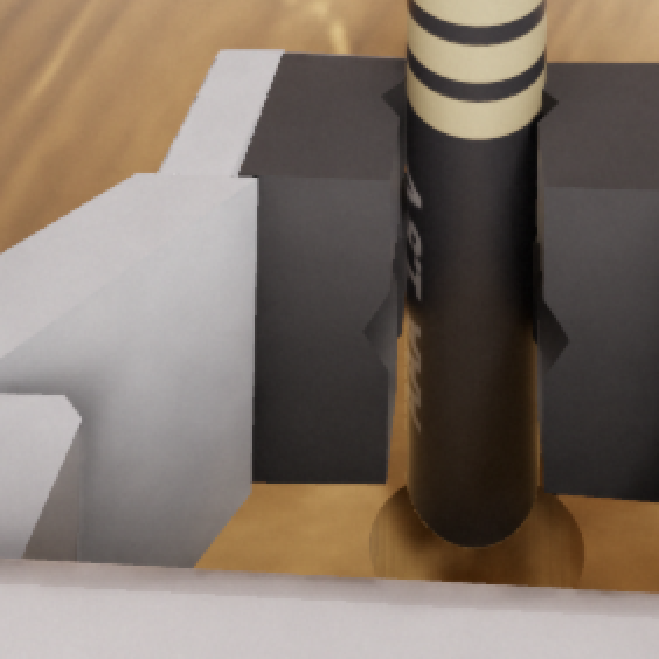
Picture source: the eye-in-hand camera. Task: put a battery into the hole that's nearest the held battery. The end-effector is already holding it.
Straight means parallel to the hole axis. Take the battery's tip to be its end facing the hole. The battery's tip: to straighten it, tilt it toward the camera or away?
Toward, by 22°.
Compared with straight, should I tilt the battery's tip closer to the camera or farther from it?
Closer to the camera.
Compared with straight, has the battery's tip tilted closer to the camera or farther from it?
Farther from the camera.
